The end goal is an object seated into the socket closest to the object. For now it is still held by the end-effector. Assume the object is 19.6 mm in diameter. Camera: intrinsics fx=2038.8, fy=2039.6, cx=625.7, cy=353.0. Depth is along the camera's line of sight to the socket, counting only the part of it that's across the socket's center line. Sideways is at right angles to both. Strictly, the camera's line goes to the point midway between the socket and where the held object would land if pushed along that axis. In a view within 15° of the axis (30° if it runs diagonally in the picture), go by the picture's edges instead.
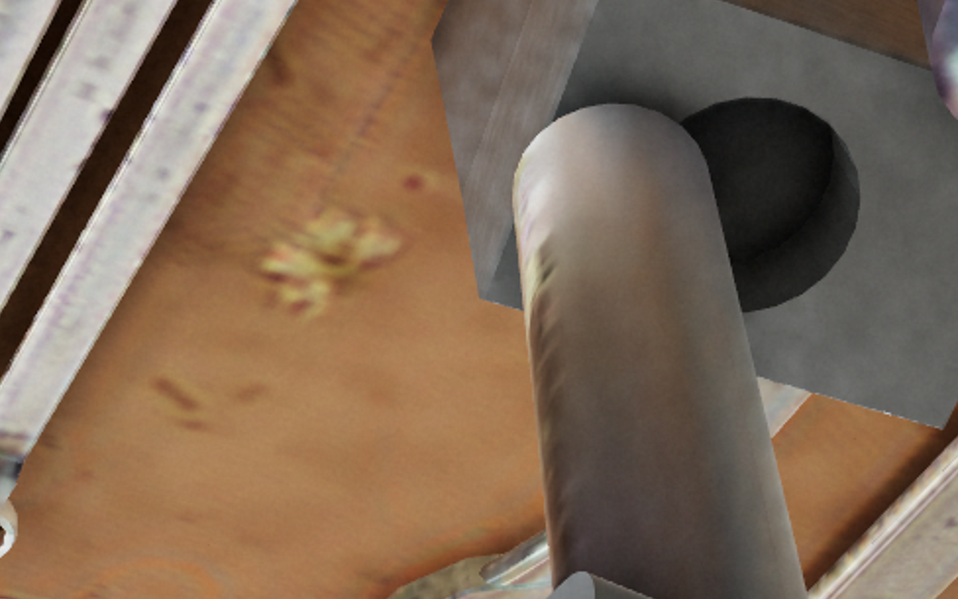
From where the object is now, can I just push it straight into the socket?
No. Swing the object's back end 5.1° to the right and 5.7° toward the viewer, pivoting on its leading end. Shift the object 11.9 mm to the right and 8.0 mm away from the viewer. Then guide it straight in.
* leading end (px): [611, 192]
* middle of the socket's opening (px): [746, 207]
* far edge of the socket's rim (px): [783, 303]
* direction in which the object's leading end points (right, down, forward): [-0.09, -0.56, 0.82]
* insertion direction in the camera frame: [-0.14, -0.45, 0.88]
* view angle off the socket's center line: 25.8°
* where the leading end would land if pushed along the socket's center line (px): [609, 186]
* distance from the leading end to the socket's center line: 14.3 mm
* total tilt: 7.6°
